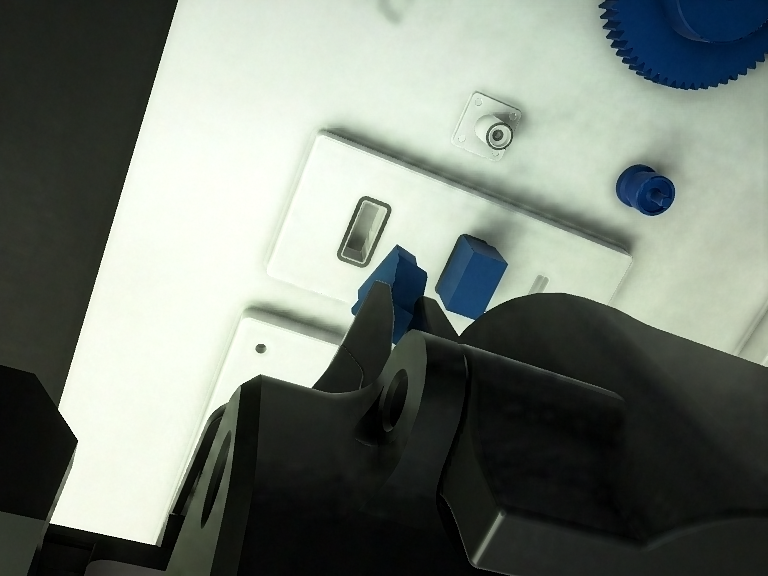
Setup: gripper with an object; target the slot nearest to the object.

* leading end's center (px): [386, 273]
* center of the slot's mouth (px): [364, 232]
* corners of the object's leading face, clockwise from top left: [396, 243], [415, 256], [376, 302], [357, 290]
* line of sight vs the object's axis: 29 deg
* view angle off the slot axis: 19 deg
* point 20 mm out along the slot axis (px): [369, 253]
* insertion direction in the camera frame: [-0.11, -0.39, 0.92]
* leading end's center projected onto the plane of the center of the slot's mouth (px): [374, 235]
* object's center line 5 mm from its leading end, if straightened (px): [388, 280]
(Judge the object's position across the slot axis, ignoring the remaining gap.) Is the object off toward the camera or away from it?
away
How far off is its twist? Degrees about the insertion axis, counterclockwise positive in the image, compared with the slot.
-14
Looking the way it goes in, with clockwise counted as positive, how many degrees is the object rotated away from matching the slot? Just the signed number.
+14
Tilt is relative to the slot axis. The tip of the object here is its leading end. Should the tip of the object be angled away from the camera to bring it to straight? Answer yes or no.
yes
